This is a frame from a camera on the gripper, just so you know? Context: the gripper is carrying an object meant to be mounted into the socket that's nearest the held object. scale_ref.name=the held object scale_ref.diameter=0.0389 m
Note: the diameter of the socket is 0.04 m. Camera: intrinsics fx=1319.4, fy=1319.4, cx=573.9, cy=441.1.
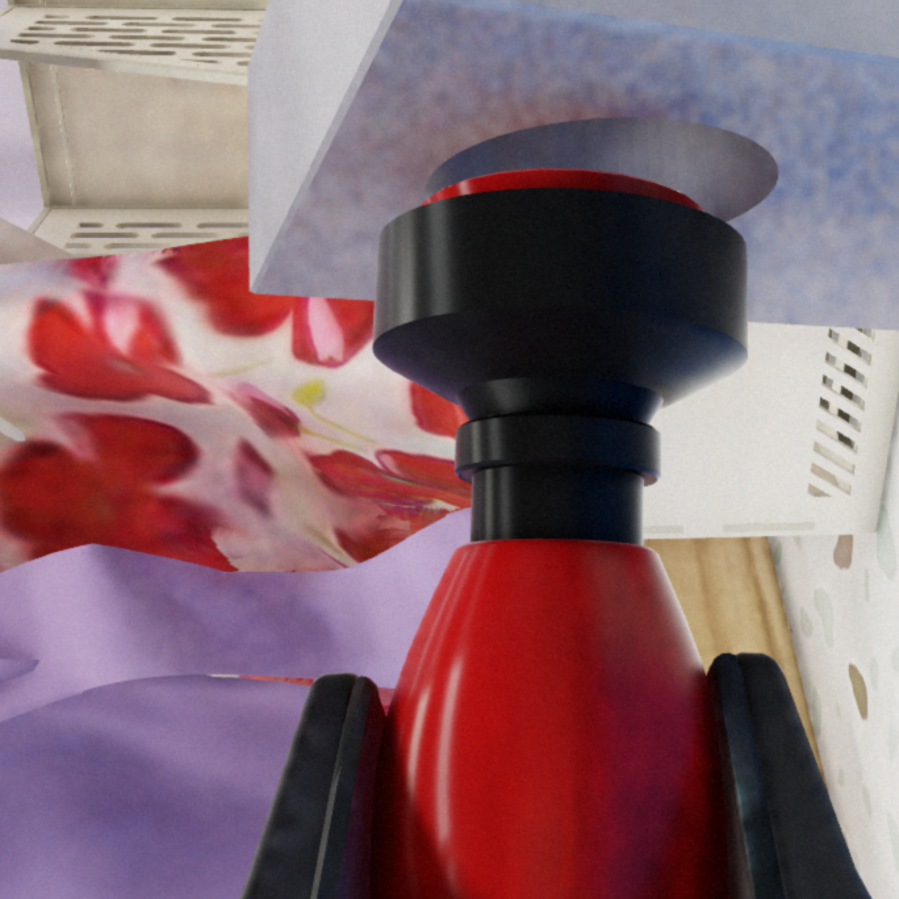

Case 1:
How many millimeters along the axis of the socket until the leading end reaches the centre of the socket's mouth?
6.4 mm
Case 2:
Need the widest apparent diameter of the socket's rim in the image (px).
354 px
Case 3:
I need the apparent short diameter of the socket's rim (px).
129 px
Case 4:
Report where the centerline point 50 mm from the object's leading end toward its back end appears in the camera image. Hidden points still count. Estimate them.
(553, 699)
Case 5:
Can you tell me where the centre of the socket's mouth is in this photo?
(601, 191)
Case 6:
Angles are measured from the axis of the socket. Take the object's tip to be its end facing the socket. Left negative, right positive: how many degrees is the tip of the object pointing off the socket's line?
3.9°
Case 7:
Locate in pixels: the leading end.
(563, 221)
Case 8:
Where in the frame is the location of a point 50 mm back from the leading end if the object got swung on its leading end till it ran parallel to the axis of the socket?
(587, 698)
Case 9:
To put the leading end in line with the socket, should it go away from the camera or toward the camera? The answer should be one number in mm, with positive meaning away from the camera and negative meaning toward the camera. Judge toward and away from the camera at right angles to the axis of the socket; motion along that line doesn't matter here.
8.6
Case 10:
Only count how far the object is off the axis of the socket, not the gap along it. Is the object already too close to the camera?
Yes
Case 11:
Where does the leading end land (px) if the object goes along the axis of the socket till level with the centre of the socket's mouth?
(560, 164)
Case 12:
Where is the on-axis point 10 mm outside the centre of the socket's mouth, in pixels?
(606, 275)
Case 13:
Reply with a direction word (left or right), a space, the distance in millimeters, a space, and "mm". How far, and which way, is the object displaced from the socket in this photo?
left 4.4 mm
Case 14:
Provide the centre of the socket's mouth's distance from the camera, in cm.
15.3 cm
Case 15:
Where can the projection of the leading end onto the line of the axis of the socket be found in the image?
(604, 245)
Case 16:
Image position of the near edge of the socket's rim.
(600, 118)
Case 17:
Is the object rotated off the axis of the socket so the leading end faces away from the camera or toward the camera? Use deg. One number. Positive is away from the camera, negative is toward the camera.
0.2
